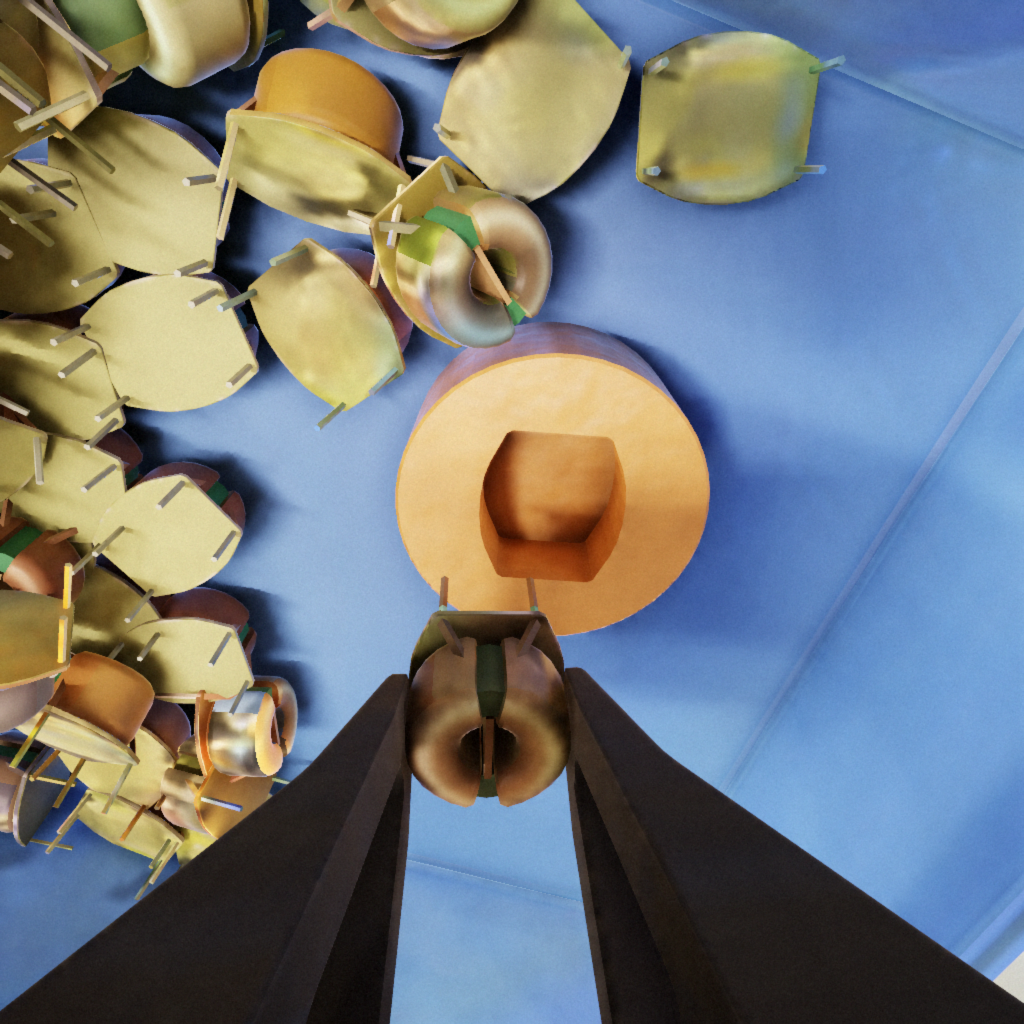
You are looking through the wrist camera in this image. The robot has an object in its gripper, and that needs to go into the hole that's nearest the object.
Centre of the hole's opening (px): (552, 510)
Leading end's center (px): (485, 641)
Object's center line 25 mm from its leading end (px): (488, 736)
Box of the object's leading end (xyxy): [441, 575, 533, 700]
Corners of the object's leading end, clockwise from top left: (441, 575), (533, 576), (525, 700), (441, 700)
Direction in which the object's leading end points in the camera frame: [-0.05, -0.44, 0.90]
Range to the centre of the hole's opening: 14.5 cm
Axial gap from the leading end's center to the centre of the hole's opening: 22.0 mm
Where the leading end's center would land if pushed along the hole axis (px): (489, 580)
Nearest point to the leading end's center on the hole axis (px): (557, 564)
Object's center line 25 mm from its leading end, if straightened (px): (479, 737)
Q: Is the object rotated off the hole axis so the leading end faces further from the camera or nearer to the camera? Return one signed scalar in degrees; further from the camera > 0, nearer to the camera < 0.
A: 0.3
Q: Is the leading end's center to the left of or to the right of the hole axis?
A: Left
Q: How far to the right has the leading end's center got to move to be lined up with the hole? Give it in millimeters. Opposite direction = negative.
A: 13.7
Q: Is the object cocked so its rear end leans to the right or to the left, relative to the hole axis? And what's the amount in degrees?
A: Right, 3.3°
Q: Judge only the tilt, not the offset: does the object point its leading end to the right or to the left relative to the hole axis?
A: Left
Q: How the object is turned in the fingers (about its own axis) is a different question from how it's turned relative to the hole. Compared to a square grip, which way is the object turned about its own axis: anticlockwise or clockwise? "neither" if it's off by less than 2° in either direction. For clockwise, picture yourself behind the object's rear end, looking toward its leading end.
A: Clockwise
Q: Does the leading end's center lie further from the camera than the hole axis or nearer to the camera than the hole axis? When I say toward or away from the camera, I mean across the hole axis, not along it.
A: Further
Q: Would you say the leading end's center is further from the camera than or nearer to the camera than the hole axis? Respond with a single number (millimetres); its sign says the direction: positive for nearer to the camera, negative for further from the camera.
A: -17.0
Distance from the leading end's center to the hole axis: 21.8 mm
